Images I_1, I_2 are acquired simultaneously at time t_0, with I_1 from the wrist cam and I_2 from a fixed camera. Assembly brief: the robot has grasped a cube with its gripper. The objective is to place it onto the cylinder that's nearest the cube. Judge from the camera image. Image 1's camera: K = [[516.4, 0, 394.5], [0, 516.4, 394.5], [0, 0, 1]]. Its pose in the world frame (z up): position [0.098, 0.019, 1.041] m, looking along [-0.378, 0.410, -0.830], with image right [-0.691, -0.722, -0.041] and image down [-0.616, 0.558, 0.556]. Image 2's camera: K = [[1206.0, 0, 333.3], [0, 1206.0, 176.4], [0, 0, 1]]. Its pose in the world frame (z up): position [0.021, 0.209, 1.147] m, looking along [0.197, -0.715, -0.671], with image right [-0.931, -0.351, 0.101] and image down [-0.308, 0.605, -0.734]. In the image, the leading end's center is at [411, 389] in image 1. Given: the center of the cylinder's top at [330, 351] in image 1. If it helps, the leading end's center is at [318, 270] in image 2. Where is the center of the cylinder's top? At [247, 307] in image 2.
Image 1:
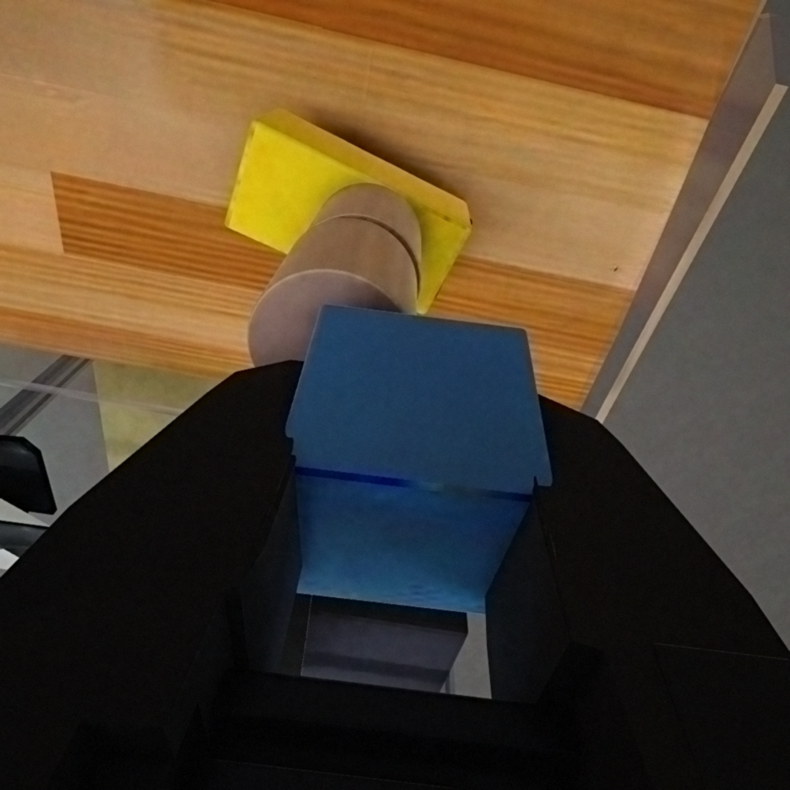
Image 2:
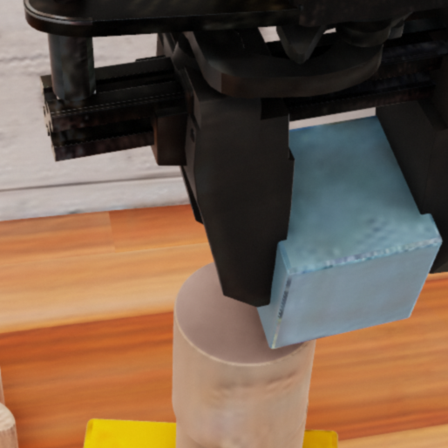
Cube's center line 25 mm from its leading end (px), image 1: [400, 528]
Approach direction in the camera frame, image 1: [0.04, -0.56, 0.83]
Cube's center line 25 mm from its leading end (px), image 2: [337, 198]
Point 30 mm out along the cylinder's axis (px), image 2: [255, 199]
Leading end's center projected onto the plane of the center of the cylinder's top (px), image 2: [314, 297]
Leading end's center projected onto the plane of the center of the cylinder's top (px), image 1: [412, 364]

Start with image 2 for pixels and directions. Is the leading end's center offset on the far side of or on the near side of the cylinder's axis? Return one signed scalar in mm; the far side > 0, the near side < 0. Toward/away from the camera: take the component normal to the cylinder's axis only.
5

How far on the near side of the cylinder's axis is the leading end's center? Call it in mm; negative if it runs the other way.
-5

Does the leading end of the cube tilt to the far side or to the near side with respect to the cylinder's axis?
Far side

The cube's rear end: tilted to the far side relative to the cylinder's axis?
No

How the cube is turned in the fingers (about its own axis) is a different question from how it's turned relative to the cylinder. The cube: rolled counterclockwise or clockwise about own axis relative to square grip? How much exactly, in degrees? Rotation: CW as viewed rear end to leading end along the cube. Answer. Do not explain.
Clockwise, 1°

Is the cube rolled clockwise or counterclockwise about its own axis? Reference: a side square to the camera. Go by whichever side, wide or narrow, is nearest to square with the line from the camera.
Counterclockwise

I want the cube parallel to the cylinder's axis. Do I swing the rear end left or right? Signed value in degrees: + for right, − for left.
-3

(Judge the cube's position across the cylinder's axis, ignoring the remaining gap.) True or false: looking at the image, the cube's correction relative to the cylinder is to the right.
False

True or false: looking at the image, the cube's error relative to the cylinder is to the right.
True
